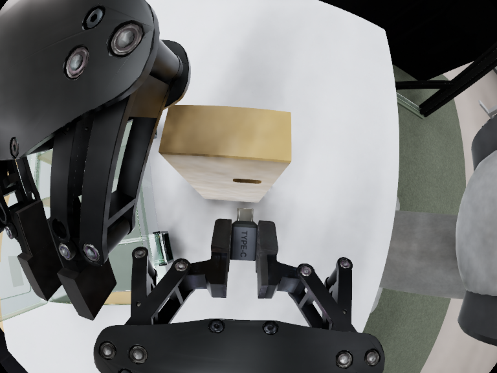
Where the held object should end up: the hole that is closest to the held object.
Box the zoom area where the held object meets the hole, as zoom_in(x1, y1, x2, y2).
zoom_in(190, 150, 310, 270)
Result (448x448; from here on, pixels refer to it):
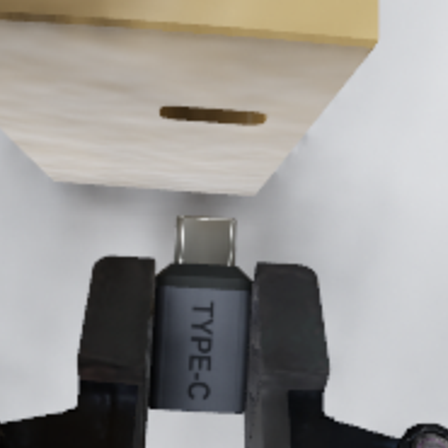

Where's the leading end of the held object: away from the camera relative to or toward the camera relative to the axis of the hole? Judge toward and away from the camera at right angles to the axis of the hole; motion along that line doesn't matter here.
Away

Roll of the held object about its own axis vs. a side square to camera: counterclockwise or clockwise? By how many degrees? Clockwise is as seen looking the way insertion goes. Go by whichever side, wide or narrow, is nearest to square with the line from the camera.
2.1° clockwise

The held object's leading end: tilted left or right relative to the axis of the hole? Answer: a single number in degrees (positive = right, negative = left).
-0.7
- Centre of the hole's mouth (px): [212, 115]
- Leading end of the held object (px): [206, 217]
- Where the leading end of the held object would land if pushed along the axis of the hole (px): [213, 119]
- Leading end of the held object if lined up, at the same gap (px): [206, 216]
